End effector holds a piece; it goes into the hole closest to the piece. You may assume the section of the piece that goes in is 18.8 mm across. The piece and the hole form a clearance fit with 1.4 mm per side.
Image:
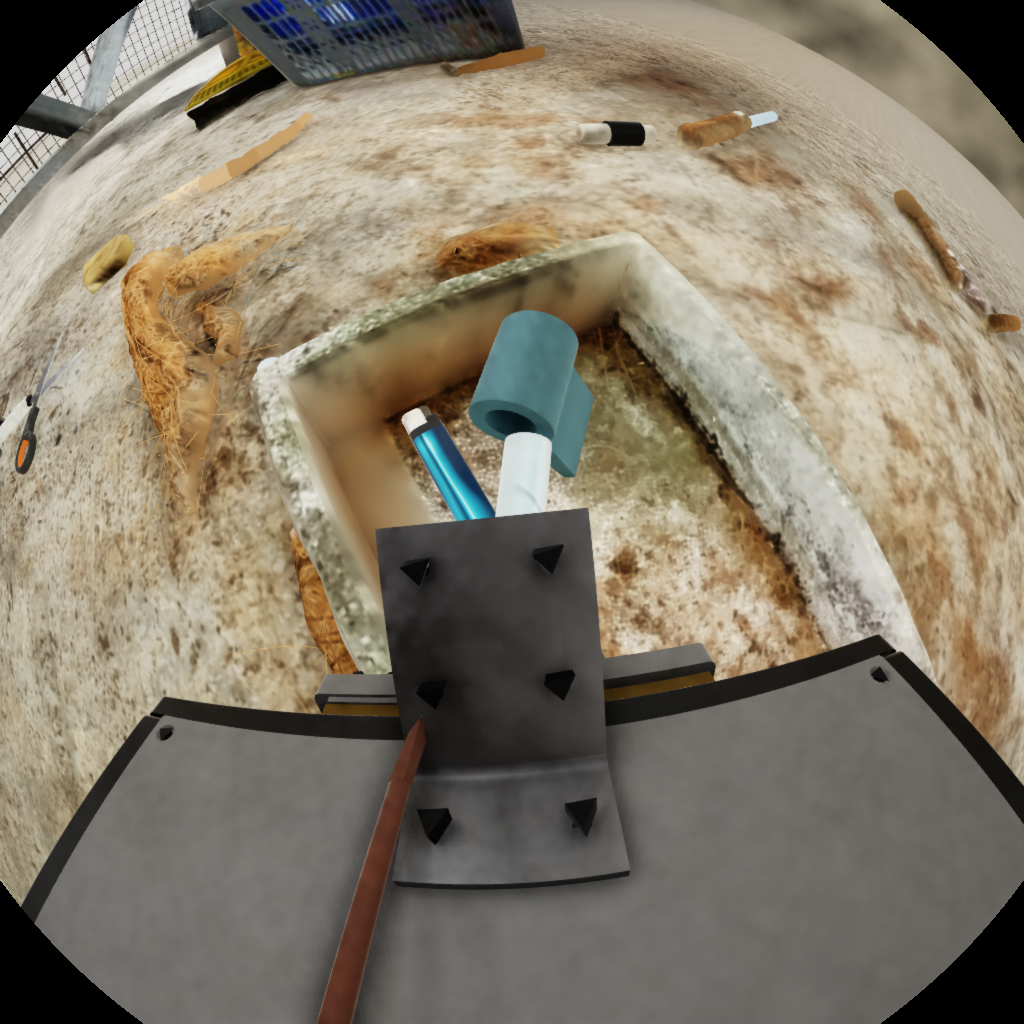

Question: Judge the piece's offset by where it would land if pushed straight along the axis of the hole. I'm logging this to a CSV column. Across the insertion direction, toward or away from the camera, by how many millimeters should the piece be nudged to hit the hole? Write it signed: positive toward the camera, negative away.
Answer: 2.4
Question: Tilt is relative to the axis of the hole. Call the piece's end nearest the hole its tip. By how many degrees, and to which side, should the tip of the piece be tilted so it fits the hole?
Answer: 10° to the right
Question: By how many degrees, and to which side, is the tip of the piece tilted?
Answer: 10° to the left
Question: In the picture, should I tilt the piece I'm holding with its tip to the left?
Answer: No
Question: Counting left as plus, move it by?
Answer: 8.9 mm
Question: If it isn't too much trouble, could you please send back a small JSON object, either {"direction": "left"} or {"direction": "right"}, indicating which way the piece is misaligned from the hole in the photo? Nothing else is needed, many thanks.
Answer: {"direction": "right"}
